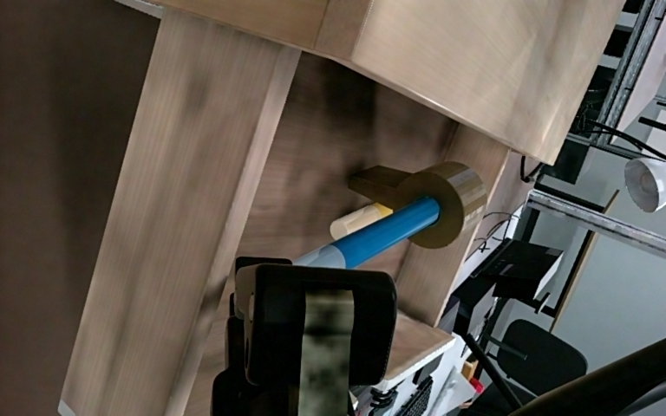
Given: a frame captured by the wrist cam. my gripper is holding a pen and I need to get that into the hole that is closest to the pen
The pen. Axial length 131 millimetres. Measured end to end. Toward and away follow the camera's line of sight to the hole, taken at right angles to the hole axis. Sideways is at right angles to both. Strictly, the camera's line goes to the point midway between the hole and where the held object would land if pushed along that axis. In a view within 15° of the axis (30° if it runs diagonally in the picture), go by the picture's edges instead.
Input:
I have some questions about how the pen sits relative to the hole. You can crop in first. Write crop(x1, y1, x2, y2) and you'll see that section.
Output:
crop(360, 140, 470, 250)
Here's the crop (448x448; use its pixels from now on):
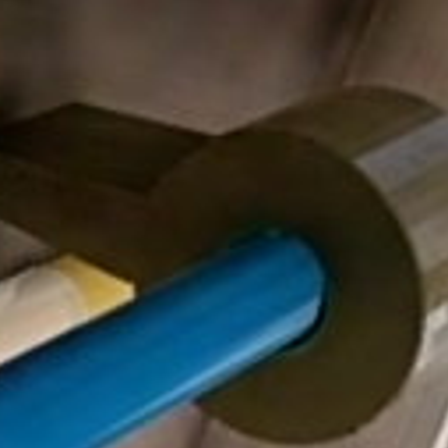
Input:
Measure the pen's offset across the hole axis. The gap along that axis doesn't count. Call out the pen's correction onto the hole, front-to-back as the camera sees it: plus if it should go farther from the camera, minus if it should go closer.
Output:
+5 mm
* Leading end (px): (285, 279)
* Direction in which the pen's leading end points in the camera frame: [0.61, -0.25, 0.75]
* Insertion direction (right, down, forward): [0.59, -0.25, 0.77]
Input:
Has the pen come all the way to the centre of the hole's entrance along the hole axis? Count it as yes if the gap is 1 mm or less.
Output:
No
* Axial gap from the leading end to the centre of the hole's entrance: 3 mm
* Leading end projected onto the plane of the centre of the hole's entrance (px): (294, 274)
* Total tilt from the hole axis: 1°
